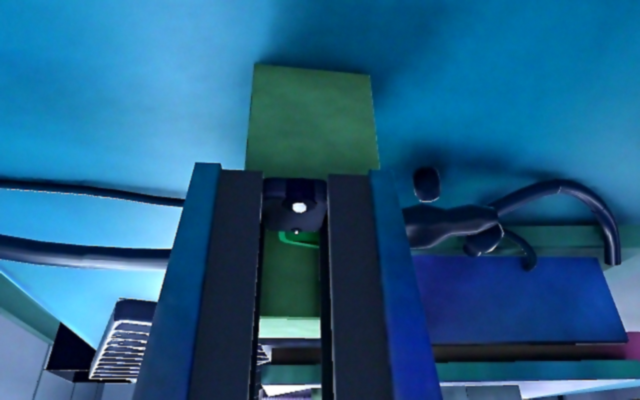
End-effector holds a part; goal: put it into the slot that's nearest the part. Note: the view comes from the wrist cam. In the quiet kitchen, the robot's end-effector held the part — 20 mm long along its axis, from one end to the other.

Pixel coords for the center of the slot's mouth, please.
[317, 233]
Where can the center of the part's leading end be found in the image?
[291, 225]
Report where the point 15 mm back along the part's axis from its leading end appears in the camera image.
[294, 196]
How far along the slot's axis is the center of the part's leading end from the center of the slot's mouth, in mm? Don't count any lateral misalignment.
3 mm
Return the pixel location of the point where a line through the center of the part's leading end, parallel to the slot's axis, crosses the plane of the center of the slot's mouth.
[291, 230]
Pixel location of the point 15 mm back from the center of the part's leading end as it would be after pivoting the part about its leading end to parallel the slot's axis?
[298, 190]
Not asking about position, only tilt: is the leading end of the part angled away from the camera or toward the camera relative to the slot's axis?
away
